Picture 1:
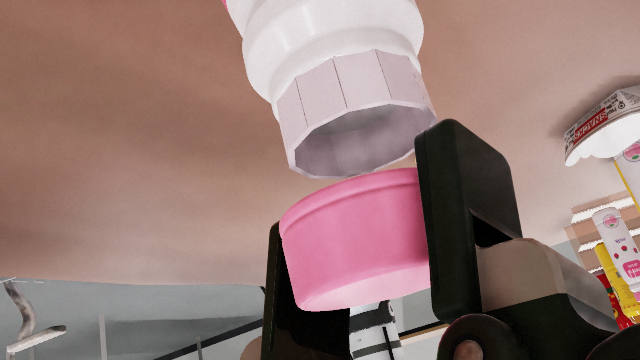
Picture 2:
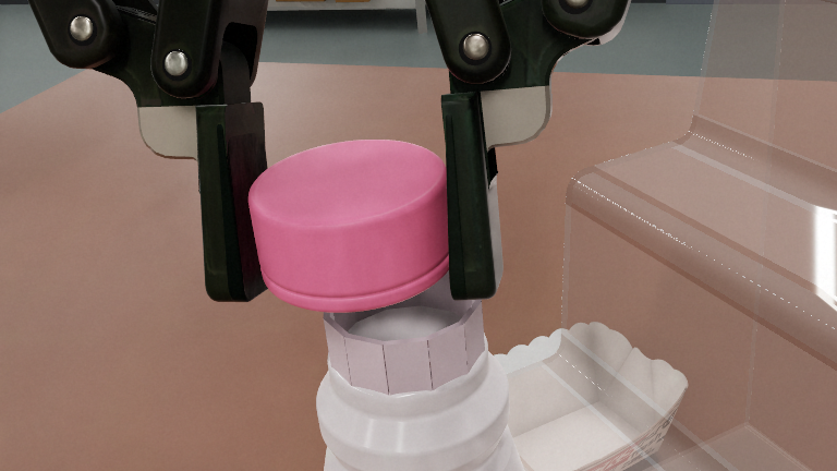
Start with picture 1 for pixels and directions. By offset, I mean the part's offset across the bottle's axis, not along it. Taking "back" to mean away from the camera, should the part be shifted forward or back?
forward

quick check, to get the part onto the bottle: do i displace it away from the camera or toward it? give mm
toward the camera, 7.1 mm

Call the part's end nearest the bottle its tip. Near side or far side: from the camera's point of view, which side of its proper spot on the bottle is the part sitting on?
Far side

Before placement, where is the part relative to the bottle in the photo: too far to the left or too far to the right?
It's too far to the left.

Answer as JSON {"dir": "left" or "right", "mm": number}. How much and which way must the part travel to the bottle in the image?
{"dir": "right", "mm": 3.3}

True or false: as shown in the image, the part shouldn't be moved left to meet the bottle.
True
